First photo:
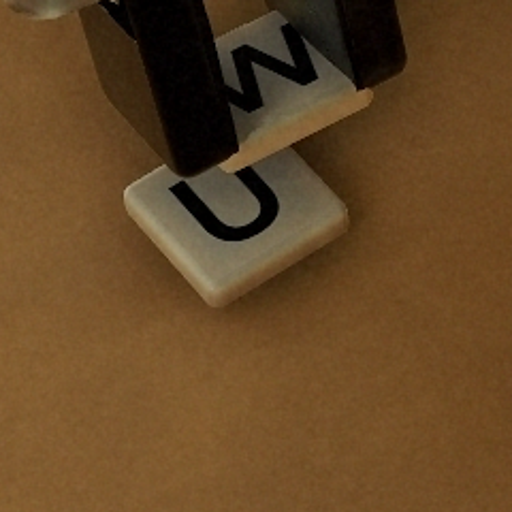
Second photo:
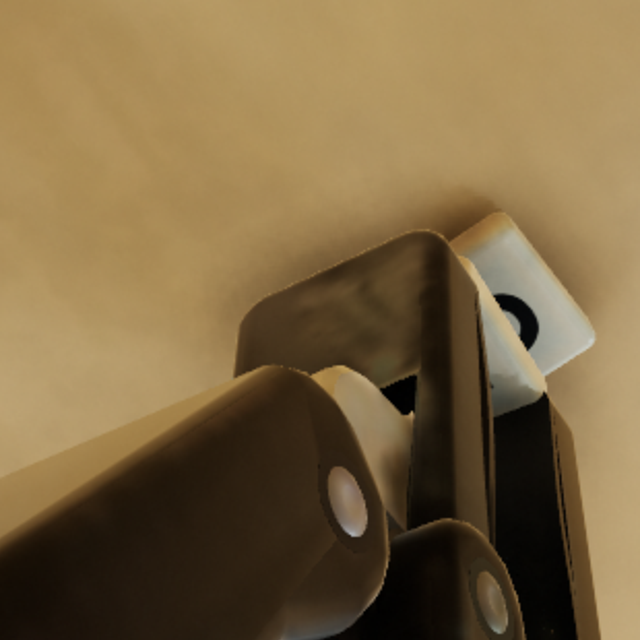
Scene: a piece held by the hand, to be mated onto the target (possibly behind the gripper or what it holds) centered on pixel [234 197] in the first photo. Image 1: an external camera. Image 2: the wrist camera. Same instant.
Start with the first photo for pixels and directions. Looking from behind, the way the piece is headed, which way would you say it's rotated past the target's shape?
Clockwise.

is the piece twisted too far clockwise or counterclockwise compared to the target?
clockwise

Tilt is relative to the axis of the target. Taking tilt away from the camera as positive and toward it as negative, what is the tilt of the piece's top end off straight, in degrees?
+13.1°

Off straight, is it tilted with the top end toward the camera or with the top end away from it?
Top away

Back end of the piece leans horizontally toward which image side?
Left

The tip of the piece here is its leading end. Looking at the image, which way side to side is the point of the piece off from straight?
Right

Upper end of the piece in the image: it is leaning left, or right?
left

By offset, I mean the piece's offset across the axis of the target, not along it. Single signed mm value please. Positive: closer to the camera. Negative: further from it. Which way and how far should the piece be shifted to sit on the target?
7.1

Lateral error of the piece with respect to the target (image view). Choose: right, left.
Right
